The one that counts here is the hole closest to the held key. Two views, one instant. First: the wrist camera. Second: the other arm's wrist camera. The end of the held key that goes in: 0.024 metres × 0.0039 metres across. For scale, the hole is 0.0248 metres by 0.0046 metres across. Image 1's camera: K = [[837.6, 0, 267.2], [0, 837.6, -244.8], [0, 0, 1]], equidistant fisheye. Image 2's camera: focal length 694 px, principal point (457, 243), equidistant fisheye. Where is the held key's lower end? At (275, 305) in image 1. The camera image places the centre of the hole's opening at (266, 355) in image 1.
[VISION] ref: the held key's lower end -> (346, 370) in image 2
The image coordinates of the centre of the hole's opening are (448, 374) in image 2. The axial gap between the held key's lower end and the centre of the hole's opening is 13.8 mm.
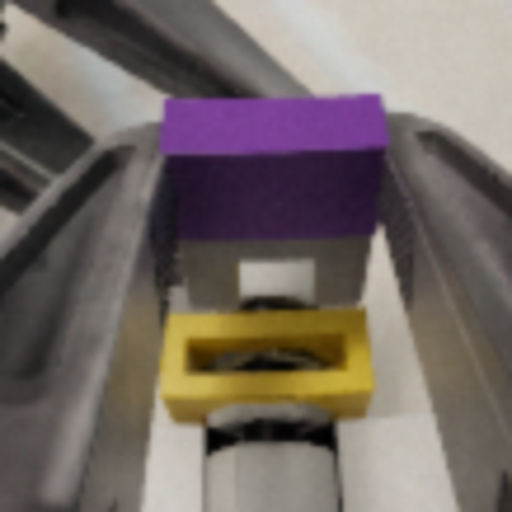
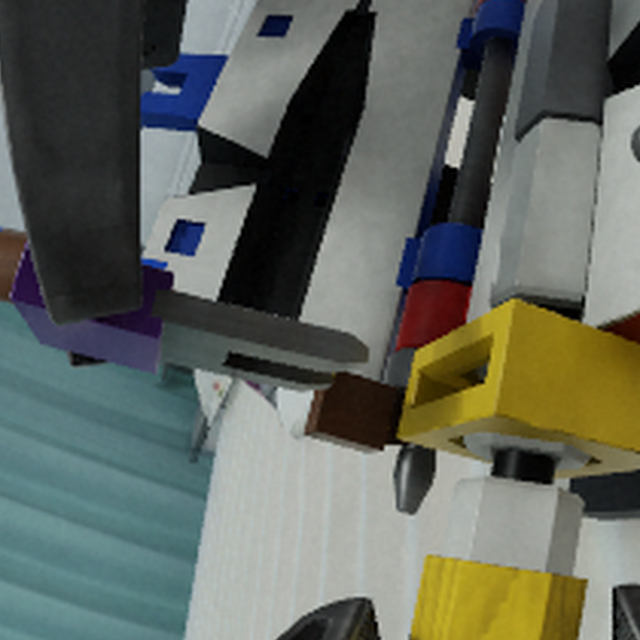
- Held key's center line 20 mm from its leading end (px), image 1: (275, 234)
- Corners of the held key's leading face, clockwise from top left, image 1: (196, 298), (354, 293), (355, 309), (195, 314)
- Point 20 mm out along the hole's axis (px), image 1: (263, 311)
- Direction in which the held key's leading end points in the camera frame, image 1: [0.01, 0.91, 0.42]
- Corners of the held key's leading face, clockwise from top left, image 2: (326, 375), (373, 343), (370, 365), (324, 392)
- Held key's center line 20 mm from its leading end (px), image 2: (199, 337)
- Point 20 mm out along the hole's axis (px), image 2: (312, 330)
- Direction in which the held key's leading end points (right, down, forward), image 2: [0.90, 0.25, 0.35]
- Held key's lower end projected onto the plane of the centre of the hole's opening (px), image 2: (438, 399)
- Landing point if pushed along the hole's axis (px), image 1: (276, 336)

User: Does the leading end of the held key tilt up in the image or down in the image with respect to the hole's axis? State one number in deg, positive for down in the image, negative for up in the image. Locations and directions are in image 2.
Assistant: -6

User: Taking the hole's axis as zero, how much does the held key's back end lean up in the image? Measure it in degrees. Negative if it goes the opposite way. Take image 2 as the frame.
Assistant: -6

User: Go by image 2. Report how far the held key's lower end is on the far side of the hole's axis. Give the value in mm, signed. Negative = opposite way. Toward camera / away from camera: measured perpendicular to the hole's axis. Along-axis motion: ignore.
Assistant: +1

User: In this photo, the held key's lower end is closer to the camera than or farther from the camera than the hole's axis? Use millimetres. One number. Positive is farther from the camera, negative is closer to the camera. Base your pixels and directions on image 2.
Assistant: +1

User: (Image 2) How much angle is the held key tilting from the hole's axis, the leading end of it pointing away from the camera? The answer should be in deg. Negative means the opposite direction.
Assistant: +1
